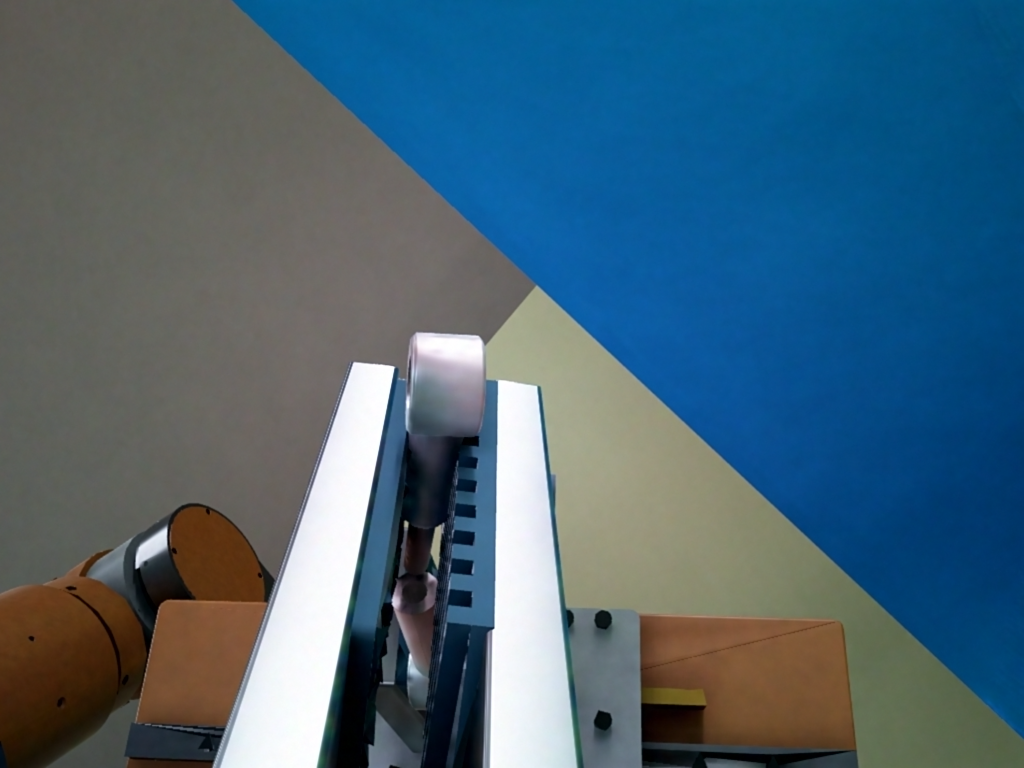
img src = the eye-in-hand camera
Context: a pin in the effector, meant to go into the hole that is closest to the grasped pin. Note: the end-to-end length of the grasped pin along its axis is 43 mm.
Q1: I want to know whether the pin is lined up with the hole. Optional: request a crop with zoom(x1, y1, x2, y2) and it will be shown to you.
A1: zoom(310, 400, 570, 660)
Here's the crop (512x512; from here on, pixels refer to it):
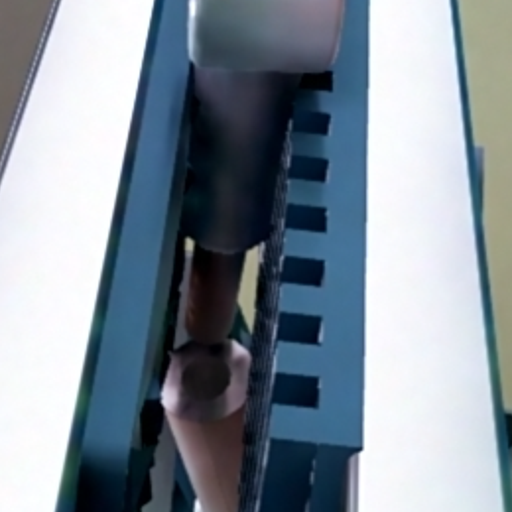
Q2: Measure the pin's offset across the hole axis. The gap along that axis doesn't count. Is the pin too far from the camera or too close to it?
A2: Too far from the camera, by 3.5 mm.
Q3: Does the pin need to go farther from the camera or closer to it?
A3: Closer to the camera, by 3.5 mm.
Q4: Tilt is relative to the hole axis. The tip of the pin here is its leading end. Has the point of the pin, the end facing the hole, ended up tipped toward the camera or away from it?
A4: Away from it
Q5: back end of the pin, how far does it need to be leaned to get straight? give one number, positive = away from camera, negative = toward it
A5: +4.2°
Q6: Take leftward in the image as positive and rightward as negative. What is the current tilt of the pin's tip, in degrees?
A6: 10.4°
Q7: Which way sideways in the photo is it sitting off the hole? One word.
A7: right
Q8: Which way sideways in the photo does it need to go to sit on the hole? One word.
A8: left
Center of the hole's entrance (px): [205, 379]
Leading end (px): [207, 324]
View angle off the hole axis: 29.4°
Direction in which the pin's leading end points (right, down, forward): [-0.15, 0.62, 0.77]
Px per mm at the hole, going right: 15.5
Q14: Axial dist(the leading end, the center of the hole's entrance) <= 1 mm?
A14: Yes
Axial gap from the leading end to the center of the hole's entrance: 0.6 mm
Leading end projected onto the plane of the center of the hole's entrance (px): [208, 329]
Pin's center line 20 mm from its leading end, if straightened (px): [167, 151]
